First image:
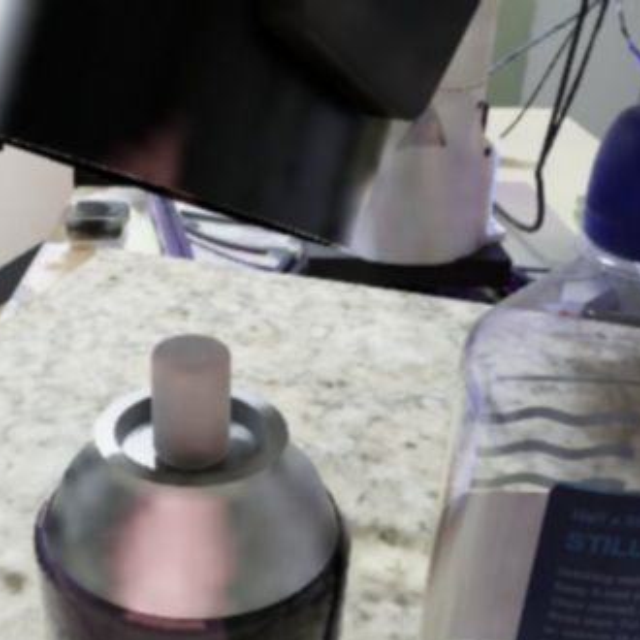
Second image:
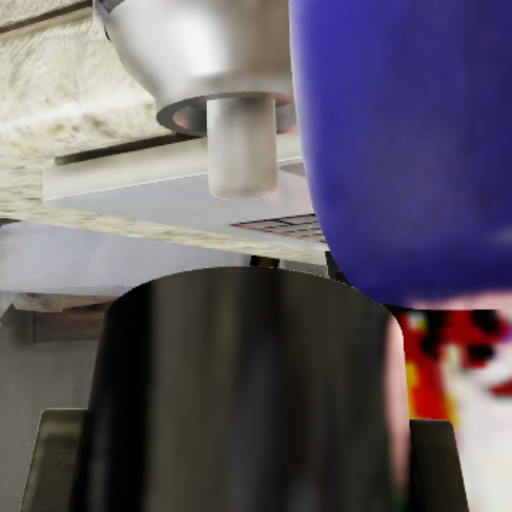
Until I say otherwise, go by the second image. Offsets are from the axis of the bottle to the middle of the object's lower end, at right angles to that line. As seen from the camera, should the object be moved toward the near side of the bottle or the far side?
near
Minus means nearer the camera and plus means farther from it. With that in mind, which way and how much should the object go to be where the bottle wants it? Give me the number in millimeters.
-5.3 mm
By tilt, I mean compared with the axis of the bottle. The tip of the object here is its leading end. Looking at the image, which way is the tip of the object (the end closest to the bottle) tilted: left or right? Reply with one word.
right
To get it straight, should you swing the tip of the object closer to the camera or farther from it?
closer
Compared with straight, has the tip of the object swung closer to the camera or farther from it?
farther
